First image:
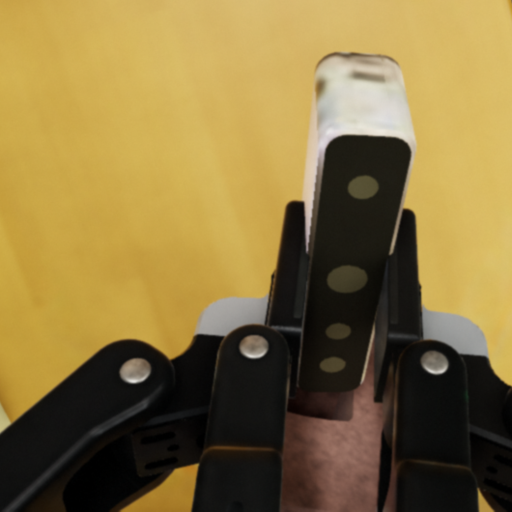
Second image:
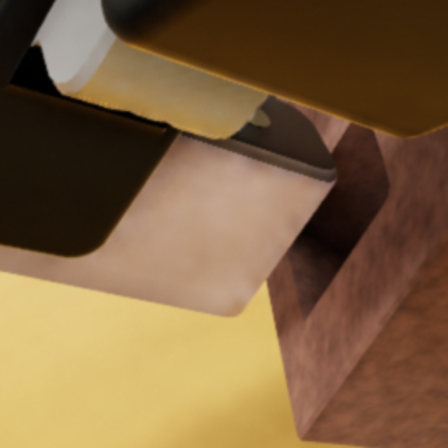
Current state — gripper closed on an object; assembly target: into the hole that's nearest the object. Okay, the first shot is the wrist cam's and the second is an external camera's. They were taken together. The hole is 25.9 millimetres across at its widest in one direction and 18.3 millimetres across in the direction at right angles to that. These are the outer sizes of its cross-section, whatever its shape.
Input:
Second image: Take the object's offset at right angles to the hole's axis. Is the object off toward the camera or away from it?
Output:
away
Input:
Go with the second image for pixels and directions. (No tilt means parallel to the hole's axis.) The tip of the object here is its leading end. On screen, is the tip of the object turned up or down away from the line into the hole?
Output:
down
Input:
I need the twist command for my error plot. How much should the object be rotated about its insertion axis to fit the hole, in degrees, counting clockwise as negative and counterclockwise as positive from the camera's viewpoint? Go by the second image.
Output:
-7°
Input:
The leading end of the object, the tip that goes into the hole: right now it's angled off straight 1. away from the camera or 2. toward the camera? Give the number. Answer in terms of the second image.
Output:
1
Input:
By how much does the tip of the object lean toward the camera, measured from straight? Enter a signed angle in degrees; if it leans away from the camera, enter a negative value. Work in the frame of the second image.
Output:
-10°
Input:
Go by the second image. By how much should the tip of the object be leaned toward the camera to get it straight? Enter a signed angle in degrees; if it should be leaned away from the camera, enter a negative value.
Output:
10°
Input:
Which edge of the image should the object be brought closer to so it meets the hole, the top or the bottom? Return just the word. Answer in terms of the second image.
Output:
top
